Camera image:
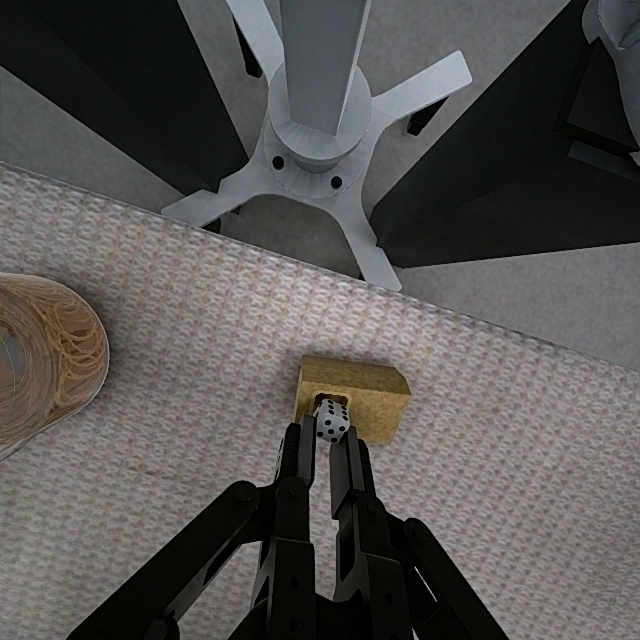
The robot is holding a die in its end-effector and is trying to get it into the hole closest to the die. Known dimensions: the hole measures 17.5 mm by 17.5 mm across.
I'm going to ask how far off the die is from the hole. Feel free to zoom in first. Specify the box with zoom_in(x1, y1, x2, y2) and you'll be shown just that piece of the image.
zoom_in(300, 360, 400, 460)
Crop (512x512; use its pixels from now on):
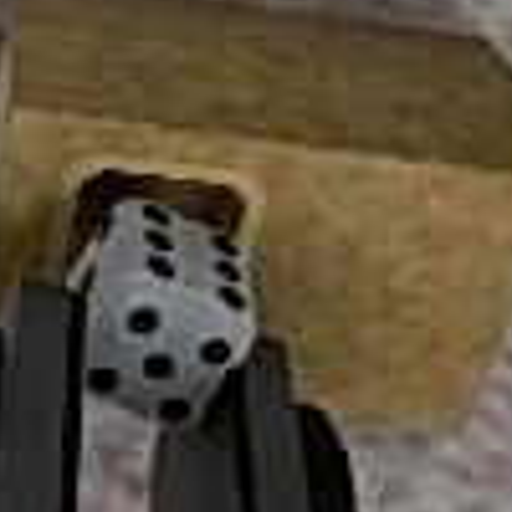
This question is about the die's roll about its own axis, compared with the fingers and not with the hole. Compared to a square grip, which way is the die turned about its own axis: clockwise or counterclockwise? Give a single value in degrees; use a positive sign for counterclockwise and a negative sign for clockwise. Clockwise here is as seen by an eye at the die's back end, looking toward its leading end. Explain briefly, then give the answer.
Across its leading end, its midline runs from [89, 234] to [212, 288]
Square in the fingers, that would run from [84, 244] to [217, 279]
So it's rolled about 10° clockwise
Answer: -10
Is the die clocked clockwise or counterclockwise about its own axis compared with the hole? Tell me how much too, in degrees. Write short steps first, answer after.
Across its leading end, its midline runs from [89, 234] to [212, 288]
Matched to the hole, that would run from [81, 252] to [220, 270]
So it's rolled about 19° clockwise
Answer: 19° clockwise
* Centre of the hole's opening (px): [152, 238]
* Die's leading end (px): [151, 261]
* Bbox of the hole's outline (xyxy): [57, 166, 252, 306]
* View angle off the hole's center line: 45°
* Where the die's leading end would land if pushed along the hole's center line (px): [150, 239]
